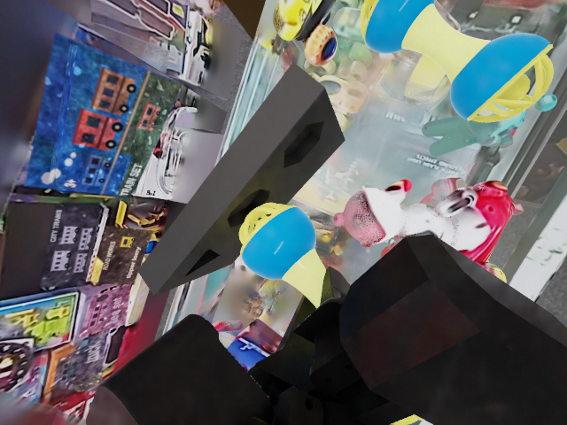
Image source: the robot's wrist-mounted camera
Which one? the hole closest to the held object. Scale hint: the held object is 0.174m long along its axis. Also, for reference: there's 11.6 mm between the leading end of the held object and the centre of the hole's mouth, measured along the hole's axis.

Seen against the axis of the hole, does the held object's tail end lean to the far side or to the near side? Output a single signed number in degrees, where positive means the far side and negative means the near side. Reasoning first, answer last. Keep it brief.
If it were straight, the held object would be seen about 71° from end-on
It's seen about 66° from end-on
Its tail end leans 71 - 66 = 5° to the near side, so its leading end points to the far side
Answer: -5

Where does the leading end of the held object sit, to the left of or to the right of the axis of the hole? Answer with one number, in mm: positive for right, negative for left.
-0.1

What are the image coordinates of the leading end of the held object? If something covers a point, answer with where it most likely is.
(253, 213)

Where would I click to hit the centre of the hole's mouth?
(249, 208)

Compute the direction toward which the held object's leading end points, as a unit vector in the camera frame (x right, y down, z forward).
[-0.65, -0.68, 0.33]

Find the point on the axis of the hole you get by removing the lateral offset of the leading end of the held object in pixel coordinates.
(257, 217)

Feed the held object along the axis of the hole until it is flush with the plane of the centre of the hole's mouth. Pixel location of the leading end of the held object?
(245, 204)

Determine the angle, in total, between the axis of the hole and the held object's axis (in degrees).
5°
